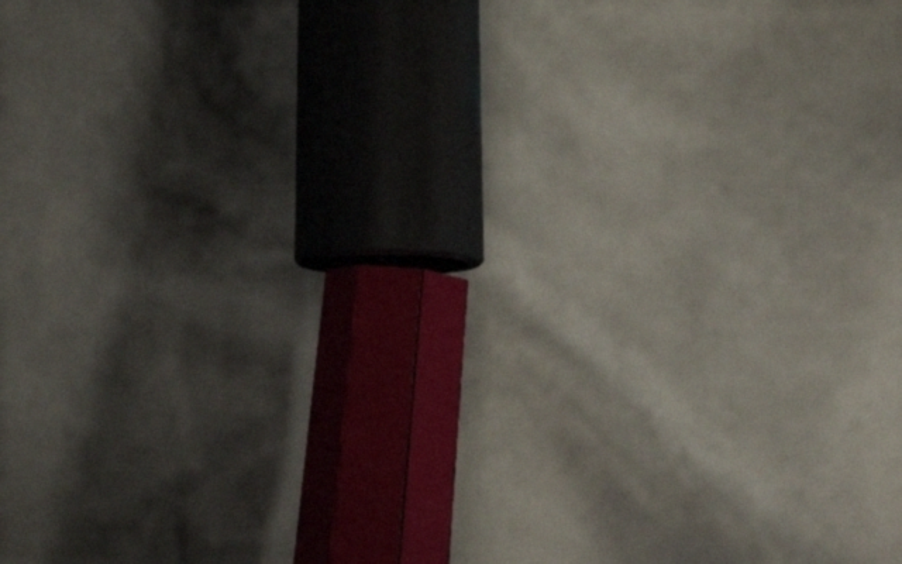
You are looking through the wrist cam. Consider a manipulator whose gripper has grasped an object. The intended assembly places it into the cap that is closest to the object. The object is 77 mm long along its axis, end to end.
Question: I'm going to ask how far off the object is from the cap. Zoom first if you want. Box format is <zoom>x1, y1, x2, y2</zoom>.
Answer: <zoom>170, 64, 670, 564</zoom>
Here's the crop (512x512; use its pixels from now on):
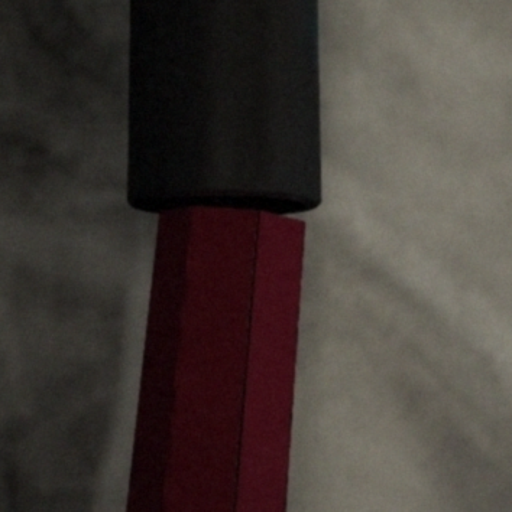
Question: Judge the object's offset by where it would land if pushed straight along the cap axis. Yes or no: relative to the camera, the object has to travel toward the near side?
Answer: No
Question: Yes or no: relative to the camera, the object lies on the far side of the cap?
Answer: No
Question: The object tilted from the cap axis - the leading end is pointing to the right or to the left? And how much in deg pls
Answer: right, 5 deg
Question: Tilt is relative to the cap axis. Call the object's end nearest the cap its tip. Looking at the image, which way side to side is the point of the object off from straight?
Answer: Right
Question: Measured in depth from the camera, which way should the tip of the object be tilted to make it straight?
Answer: Toward the camera
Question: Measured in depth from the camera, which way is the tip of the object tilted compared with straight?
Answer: Away from the camera
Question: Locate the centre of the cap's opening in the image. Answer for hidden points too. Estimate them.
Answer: (226, 206)
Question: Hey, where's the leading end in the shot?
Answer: (235, 221)
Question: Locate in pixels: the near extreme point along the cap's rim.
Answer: (225, 194)
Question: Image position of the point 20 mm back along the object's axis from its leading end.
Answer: (212, 468)
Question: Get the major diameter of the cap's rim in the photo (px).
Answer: 163 px
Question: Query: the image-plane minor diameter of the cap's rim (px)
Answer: 21 px
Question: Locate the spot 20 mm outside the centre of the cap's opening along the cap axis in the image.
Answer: (225, 439)
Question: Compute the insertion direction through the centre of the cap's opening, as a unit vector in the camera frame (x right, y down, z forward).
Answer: [-0.01, -1.00, 0.10]
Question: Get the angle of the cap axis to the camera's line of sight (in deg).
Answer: 83 deg
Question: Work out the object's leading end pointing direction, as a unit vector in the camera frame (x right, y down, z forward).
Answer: [0.07, -0.98, 0.17]
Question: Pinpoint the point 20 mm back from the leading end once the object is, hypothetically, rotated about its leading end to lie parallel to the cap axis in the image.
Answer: (235, 464)
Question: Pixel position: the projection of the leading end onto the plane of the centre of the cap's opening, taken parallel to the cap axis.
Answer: (235, 203)
